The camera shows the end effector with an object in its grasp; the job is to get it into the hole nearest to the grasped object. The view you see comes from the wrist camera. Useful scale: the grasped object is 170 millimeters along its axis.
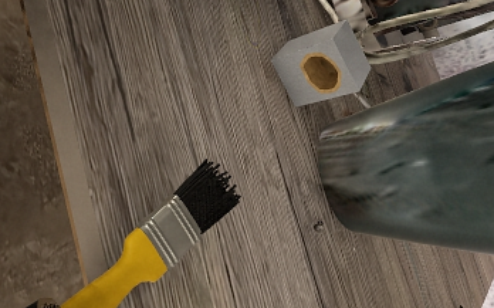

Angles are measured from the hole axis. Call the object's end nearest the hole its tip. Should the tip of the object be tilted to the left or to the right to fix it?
The tip should be tilted to the left.
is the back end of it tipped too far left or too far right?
left
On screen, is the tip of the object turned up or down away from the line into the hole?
up
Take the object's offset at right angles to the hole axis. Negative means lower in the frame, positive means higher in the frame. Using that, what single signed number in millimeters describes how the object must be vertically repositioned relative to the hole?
-12.1 mm
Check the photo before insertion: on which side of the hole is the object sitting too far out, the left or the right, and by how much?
The left, 8.1 mm
